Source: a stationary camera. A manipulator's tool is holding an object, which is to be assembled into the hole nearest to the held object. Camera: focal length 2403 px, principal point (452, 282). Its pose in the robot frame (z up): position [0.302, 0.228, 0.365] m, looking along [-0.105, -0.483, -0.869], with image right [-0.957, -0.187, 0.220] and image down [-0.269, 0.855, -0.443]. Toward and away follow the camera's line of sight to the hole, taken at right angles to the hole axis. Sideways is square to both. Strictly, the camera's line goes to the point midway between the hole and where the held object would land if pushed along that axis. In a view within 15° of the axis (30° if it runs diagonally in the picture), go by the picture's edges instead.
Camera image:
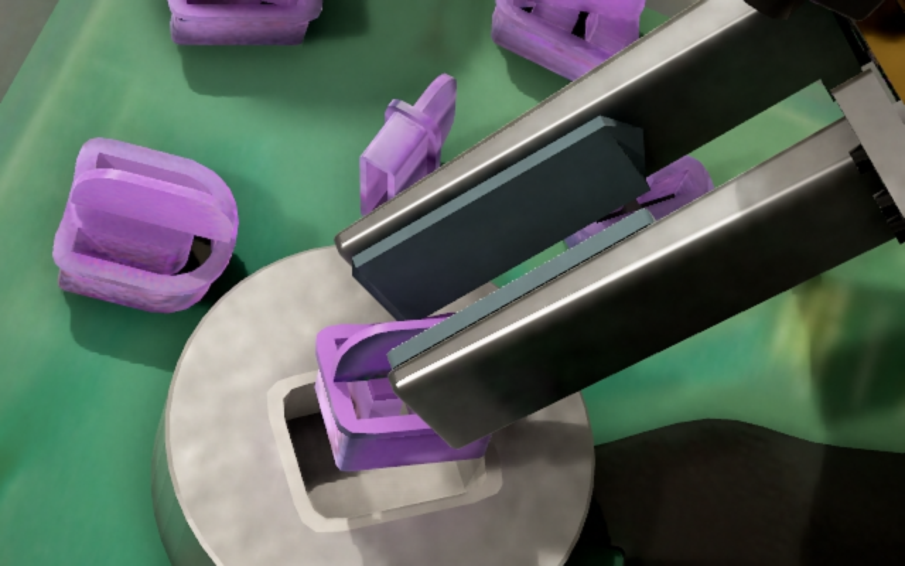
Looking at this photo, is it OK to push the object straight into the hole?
Not yet. Swing the object's back end 7° right and 12° to the near side, pivoting on its bottom. Turn it 5° counterclockwise, as seen from its back end. Then guide it straight in.
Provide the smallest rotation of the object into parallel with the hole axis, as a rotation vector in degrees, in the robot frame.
[-13, -4, 0]
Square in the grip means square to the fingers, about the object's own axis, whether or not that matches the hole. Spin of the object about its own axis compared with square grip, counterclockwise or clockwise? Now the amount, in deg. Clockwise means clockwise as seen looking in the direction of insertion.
clockwise, 4°
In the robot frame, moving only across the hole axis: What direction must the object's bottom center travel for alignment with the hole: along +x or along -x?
+x
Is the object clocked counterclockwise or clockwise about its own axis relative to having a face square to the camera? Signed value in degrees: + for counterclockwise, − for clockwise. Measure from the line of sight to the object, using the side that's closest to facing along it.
27
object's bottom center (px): (399, 417)
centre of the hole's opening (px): (384, 436)
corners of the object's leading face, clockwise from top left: (311, 377), (457, 364), (487, 457), (338, 472)
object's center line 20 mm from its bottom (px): (422, 336)
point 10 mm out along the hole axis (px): (397, 411)
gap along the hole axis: 8 mm
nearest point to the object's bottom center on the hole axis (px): (394, 416)
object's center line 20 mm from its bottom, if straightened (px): (426, 363)
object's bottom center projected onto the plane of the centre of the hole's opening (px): (389, 437)
